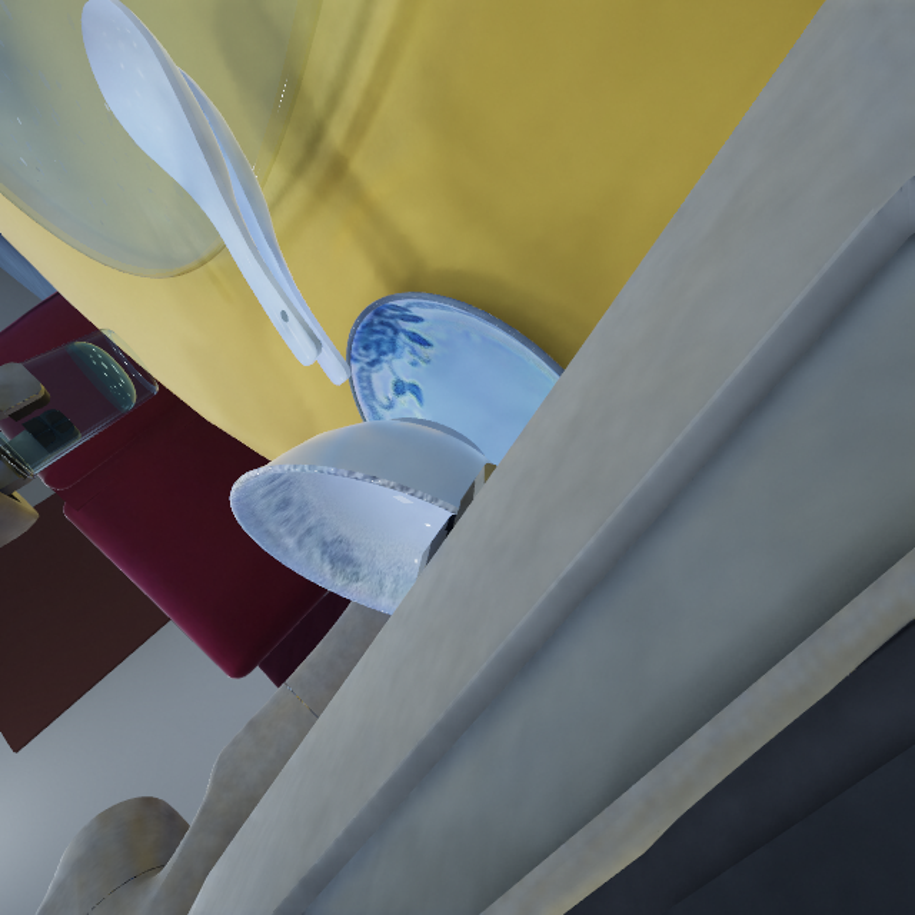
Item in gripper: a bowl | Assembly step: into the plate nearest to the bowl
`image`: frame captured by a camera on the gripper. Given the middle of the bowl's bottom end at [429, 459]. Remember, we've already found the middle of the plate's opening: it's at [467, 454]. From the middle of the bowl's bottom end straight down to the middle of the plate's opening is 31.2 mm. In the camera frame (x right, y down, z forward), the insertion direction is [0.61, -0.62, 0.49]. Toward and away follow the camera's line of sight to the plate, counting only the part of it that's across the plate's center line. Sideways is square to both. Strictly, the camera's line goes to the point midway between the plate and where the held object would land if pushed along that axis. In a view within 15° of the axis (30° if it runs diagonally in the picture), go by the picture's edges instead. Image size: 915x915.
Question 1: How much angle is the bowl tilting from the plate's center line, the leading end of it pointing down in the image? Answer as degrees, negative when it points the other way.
-21

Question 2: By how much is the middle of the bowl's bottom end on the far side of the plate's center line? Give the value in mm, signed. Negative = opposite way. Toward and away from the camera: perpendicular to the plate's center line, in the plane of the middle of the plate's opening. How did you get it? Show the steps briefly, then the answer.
Leading end at [429, 459], plate at [467, 454]
Gap along the axis ≈ 31.2 mm
Pushed straight in, it lands at [475, 414]
Its miss has a component of 34.0 px toward the camera
Scale that way ≈ 1.17 px/mm
Offset = 34.0 / 1.17 = 29.1 mm
So: -29.1

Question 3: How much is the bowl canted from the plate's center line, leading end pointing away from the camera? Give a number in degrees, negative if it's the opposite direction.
+8
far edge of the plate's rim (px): [420, 498]
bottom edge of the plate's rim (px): [583, 571]
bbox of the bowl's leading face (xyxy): [371, 417, 490, 494]
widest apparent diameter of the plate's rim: 344 px
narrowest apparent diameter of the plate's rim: 183 px
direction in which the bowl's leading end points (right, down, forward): [0.27, -0.78, 0.56]
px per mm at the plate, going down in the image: 2.1
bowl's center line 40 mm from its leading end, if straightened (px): [358, 528]
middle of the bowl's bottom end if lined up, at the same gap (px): [426, 497]
